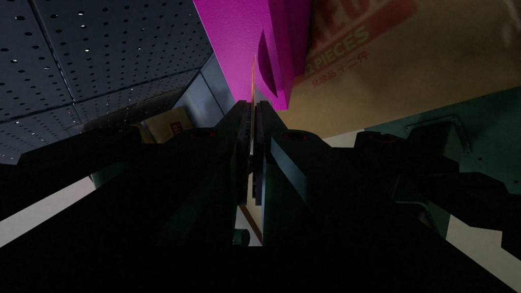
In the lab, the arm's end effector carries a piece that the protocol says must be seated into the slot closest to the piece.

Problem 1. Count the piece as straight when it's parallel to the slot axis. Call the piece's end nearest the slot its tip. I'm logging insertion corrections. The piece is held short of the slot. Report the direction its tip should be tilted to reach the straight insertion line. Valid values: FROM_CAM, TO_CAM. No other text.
FROM_CAM
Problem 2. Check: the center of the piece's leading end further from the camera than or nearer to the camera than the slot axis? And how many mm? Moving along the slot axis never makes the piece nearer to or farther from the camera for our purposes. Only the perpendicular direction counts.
0.0 mm
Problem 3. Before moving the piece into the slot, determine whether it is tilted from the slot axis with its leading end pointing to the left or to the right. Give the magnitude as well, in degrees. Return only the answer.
16° left
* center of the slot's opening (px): [265, 69]
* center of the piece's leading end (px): [260, 82]
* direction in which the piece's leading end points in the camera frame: [0.01, -0.94, 0.34]
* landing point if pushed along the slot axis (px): [264, 68]
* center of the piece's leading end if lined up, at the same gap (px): [260, 82]
